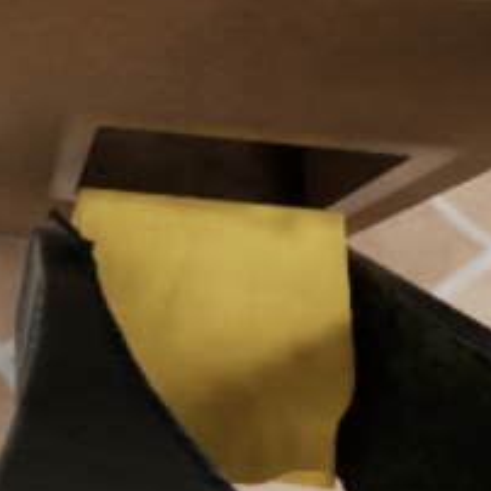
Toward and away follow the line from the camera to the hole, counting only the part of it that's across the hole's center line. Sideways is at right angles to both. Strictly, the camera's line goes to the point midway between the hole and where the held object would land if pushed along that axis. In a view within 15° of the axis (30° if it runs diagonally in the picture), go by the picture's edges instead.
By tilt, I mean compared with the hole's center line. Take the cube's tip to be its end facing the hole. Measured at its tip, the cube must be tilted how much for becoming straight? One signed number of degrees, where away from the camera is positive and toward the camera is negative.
+4°
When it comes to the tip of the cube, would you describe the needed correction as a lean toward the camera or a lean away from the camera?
Away
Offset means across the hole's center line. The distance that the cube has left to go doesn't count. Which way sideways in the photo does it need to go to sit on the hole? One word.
right
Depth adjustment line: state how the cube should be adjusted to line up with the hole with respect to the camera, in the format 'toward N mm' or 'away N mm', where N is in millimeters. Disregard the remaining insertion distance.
toward 11 mm
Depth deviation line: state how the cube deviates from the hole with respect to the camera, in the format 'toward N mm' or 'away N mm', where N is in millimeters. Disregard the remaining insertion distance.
away 11 mm
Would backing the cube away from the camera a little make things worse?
Yes
